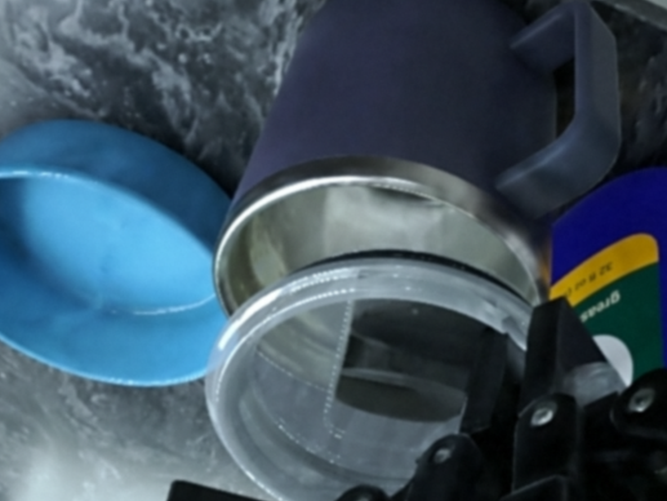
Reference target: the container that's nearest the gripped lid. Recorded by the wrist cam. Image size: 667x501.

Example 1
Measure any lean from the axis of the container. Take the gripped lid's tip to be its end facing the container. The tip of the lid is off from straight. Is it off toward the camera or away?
away

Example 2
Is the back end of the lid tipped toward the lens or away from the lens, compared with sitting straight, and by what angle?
Toward the lens, 9°

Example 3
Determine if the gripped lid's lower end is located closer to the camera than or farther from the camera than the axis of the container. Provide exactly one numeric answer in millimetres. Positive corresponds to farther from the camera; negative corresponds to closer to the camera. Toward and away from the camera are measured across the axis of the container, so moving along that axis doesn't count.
-3.5

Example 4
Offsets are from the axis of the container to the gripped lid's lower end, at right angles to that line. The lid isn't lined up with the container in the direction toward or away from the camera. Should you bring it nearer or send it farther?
Farther

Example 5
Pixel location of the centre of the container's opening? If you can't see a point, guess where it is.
[381, 308]

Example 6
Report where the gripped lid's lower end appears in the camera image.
[402, 371]

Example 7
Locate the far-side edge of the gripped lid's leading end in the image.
[381, 471]

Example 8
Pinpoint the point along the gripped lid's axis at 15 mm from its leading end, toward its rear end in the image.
[396, 415]

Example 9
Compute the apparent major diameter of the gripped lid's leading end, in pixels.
316 px

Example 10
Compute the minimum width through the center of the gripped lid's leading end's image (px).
228 px

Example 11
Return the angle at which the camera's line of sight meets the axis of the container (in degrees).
49°

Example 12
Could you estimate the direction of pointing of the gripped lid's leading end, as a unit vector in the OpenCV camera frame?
[0.00, -0.65, 0.76]

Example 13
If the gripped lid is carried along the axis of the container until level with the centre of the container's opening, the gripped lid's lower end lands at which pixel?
[414, 306]

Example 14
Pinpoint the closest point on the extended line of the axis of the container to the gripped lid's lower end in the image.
[367, 373]
